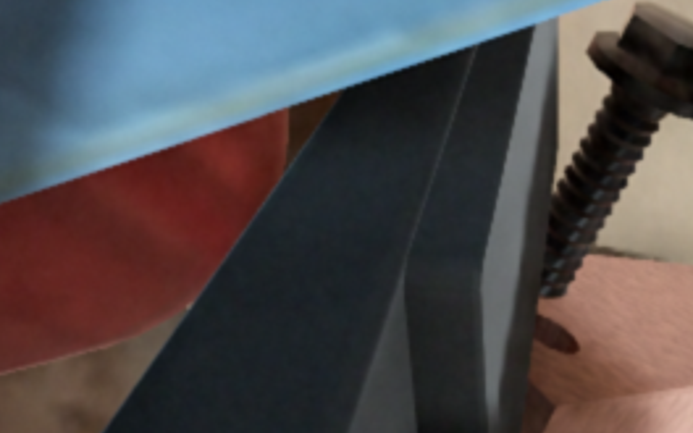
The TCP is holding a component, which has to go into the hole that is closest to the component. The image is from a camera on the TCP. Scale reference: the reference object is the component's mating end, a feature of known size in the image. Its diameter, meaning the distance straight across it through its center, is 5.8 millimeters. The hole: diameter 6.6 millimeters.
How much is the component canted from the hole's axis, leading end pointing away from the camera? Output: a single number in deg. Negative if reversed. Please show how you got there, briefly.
If it were straight, the component would be seen about 73° from end-on
It's seen about 60° from end-on
Its tail end leans 73 - 60 = 13° toward the camera, so its leading end points away from the camera
Answer: 13
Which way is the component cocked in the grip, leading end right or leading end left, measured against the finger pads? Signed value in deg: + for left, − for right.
26
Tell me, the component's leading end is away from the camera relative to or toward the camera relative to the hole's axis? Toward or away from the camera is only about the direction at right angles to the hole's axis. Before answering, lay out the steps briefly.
Leading end at [537, 283], hole at [548, 332]
Gap along the axis ≈ 2.7 mm
Pushed straight in, it lands at [523, 309]
Its miss has a component of 7.1 px away from the camera
Scale that way ≈ 3.85 px/mm
Offset = 7.1 / 3.85 = 1.8 mm
Answer: away
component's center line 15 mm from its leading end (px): [611, 149]
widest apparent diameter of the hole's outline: 72 px
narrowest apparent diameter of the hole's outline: 25 px
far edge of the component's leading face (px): [545, 269]
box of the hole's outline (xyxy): [516, 310, 579, 354]
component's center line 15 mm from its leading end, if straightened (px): [614, 140]
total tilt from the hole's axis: 13°
